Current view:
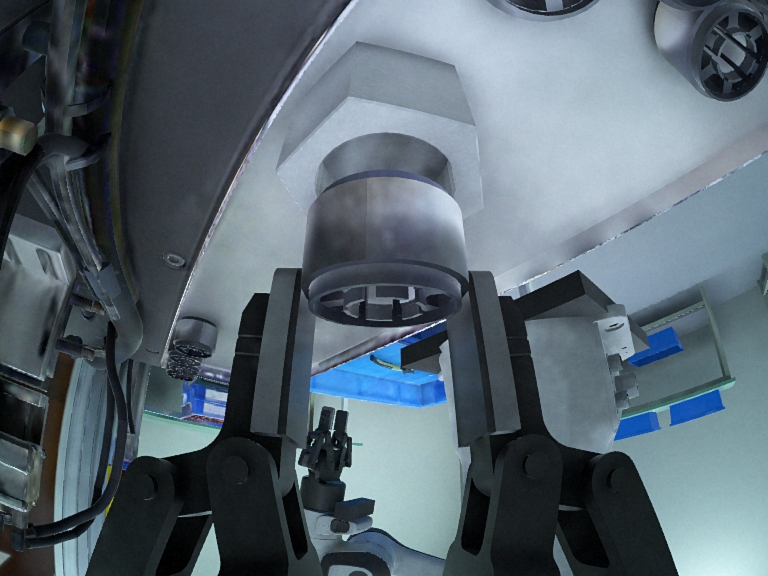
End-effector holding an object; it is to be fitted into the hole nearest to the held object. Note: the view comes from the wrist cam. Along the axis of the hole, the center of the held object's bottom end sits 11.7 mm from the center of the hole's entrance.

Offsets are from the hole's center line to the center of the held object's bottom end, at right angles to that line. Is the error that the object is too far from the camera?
No
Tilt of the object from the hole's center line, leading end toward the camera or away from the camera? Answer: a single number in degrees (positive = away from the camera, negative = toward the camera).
-9
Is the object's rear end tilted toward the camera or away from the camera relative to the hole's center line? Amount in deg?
Away, 9°
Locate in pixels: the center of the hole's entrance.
(385, 189)
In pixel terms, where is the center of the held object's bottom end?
(384, 212)
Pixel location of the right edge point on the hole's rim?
(455, 190)
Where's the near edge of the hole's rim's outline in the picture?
(385, 132)
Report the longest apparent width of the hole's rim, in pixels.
142 px
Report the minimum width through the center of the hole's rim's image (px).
99 px
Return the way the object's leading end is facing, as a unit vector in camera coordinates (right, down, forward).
[0.00, -0.94, 0.34]
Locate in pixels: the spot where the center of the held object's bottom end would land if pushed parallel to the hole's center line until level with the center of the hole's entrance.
(384, 178)
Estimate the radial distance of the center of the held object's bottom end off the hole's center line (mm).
4.1 mm
